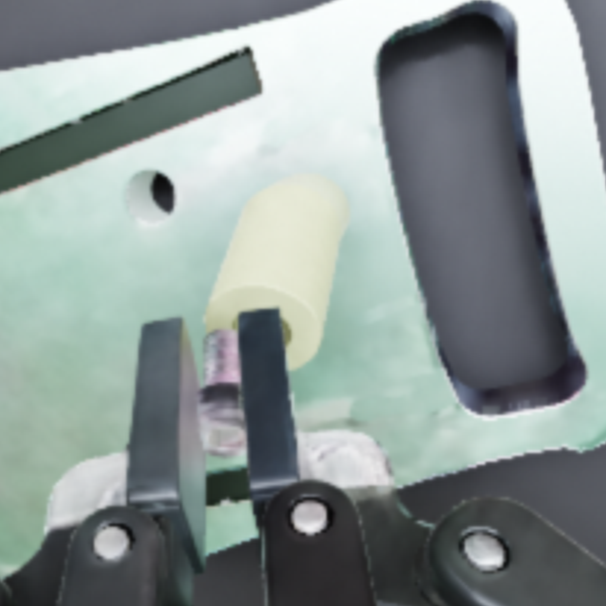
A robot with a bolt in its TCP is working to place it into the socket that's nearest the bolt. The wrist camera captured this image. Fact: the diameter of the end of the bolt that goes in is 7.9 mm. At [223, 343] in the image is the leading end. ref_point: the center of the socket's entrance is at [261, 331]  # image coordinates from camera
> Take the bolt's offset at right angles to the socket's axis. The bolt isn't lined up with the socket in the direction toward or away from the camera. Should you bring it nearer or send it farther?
Nearer

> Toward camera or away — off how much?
4.0 mm away from the camera.

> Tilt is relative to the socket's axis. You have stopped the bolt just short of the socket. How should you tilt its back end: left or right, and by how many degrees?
Left, 14°

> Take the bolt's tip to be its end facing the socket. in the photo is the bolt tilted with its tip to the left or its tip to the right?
left

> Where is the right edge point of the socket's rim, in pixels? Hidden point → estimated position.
[291, 340]

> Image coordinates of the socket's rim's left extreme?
[232, 323]

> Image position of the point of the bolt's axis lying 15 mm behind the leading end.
[225, 400]

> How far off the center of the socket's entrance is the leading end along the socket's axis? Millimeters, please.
2.1 mm

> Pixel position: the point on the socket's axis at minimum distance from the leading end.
[259, 339]

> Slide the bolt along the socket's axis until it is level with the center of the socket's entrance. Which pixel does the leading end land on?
[225, 336]

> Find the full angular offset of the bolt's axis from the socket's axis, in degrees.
14

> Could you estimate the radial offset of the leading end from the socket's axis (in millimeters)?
7.6
